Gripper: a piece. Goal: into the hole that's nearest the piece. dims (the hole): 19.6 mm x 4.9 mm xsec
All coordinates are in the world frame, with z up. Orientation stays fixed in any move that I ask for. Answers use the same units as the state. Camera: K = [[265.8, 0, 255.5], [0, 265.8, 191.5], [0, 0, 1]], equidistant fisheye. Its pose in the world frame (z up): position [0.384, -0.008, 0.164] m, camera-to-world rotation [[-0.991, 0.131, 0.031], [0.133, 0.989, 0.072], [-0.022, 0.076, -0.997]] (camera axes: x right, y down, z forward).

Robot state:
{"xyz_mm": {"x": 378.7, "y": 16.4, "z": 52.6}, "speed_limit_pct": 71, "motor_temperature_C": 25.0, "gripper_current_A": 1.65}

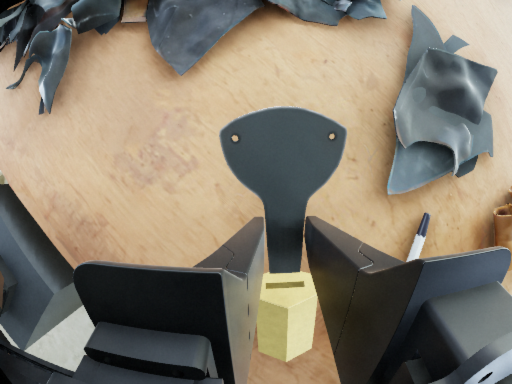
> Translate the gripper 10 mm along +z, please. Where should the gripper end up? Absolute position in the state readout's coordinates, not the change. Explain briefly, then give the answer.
Now at {"x": 378.7, "y": 16.4, "z": 52.6}
Move by {"x": 0.0, "y": 0.0, "z": 10.0}
x: 378.7 + 0.0 = 378.7
y: 16.4 + 0.0 = 16.4
z: 52.6 + 10.0 = 62.6
So: {"x": 378.7, "y": 16.4, "z": 62.6}
